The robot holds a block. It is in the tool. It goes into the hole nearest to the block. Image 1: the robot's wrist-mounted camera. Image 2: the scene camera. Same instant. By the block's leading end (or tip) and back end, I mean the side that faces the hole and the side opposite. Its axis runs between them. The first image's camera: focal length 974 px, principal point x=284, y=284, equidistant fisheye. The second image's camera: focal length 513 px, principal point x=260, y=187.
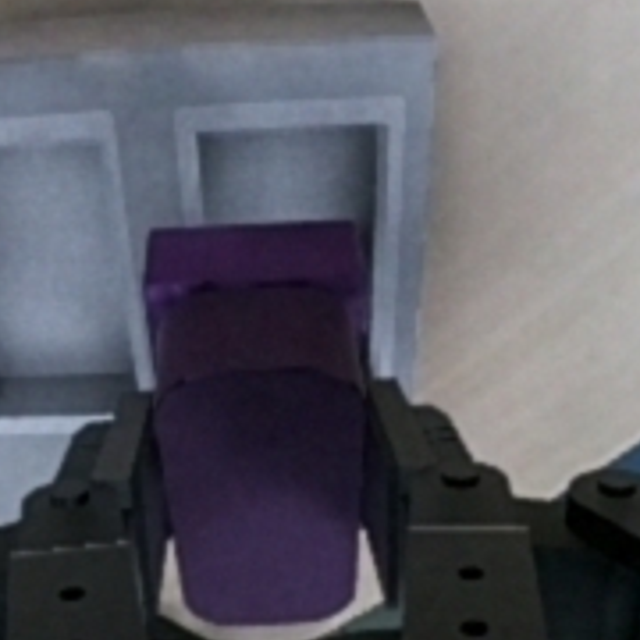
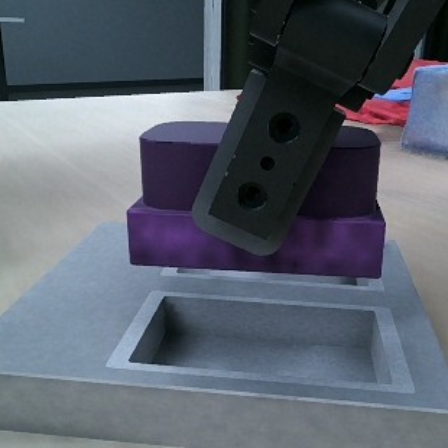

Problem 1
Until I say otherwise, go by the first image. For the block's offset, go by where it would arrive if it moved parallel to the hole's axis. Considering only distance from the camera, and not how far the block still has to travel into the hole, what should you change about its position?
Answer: Move it closer to the camera

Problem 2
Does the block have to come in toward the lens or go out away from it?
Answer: in

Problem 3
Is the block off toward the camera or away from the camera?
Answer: away from the camera

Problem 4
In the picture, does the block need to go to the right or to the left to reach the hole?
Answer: It needs to go to the right.

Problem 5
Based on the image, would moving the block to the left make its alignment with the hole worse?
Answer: Yes
